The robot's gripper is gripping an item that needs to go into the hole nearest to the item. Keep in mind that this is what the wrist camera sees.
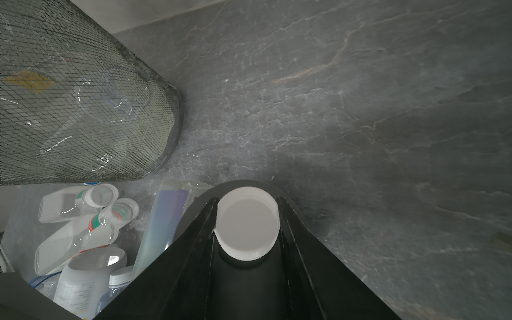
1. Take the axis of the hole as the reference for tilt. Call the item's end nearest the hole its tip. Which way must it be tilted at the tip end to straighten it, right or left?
left
